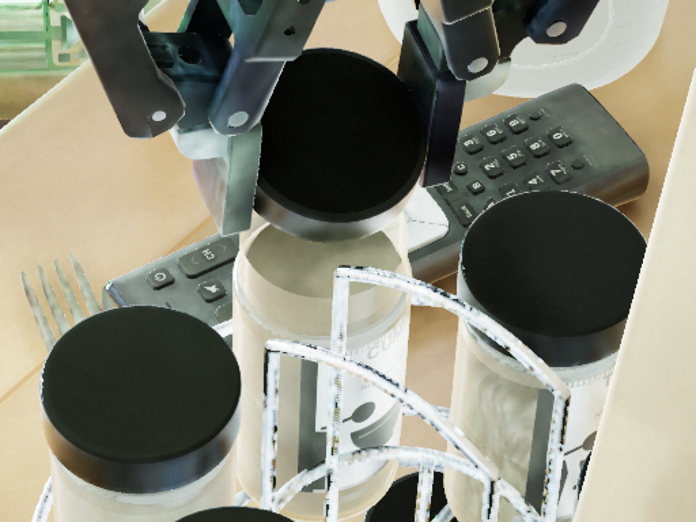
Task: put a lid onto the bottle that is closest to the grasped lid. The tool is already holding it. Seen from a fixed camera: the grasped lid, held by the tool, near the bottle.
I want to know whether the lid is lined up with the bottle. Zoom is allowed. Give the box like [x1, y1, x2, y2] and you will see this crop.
[70, 0, 480, 410]
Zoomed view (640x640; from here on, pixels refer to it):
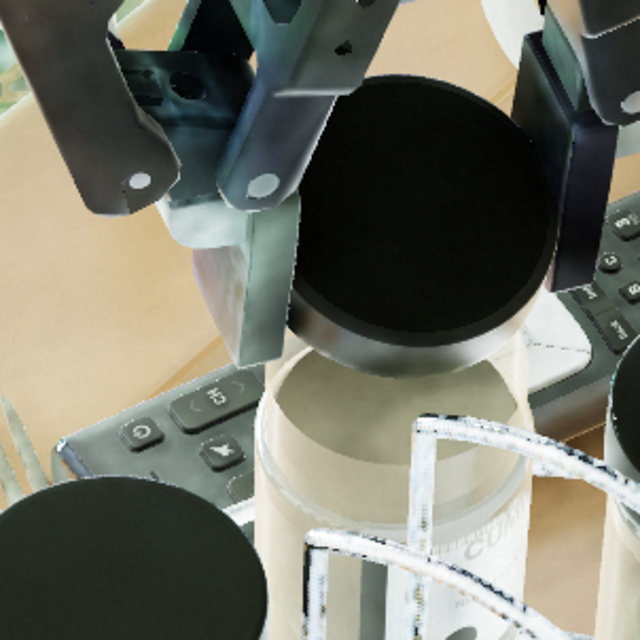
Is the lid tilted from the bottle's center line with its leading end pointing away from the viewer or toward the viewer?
away
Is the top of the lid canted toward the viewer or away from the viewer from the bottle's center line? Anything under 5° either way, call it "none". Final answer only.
toward
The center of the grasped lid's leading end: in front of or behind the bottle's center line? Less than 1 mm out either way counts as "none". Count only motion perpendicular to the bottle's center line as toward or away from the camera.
behind
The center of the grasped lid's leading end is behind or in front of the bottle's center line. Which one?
behind
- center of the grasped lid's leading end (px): [397, 242]
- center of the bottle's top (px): [395, 415]
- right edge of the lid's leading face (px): [544, 258]
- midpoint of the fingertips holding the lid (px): [393, 288]
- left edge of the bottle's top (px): [272, 410]
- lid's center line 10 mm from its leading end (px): [408, 212]
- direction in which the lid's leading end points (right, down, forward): [-0.17, 0.41, 0.90]
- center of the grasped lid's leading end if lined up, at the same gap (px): [399, 304]
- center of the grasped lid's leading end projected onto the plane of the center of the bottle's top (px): [392, 354]
